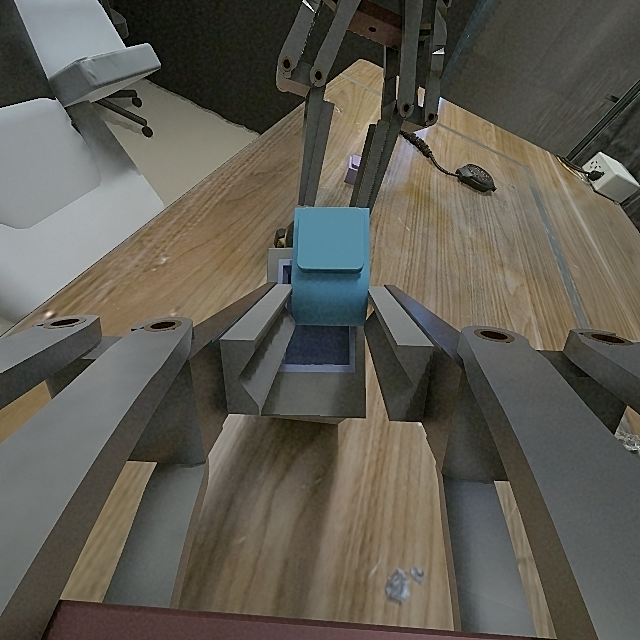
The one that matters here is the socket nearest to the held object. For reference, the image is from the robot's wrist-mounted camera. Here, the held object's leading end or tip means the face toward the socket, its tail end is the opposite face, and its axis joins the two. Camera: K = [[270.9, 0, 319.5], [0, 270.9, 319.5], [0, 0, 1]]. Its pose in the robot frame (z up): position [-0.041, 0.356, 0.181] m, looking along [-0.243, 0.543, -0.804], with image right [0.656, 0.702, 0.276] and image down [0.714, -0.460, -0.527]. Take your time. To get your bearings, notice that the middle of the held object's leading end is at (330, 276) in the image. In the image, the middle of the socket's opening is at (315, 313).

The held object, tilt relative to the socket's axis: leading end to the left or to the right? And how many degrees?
left, 1 degree
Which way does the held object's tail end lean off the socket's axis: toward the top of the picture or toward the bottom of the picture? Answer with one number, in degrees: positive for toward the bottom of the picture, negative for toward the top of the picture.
-1
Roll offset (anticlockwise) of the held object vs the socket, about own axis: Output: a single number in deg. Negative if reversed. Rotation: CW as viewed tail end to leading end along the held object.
-1
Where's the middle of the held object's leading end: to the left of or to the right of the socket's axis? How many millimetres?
right, 7.7 mm
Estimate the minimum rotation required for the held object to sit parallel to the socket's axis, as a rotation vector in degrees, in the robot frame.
[2, 0, 0]
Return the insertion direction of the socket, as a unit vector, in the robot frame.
[-0.09, 0.51, -0.85]
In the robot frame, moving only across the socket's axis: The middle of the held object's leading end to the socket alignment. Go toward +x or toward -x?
+x
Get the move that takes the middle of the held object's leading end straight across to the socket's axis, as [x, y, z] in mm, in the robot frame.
[7.5, -14.2, -9.3]
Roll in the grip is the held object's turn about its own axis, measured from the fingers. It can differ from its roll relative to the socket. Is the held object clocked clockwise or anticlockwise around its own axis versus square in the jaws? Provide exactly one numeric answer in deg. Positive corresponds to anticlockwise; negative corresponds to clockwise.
0
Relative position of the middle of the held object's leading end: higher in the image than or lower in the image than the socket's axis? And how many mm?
higher, 16.9 mm
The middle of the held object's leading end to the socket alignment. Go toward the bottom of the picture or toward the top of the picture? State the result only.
down
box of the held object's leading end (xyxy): [295, 229, 364, 326]
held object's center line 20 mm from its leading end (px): (330, 260)
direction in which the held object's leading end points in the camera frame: [0.04, 0.17, 0.98]
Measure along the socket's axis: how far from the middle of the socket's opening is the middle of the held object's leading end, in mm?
Hard to tell when looking along the axis: roughly 3 to 17 mm. A side view would help.
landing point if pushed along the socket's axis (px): (330, 279)
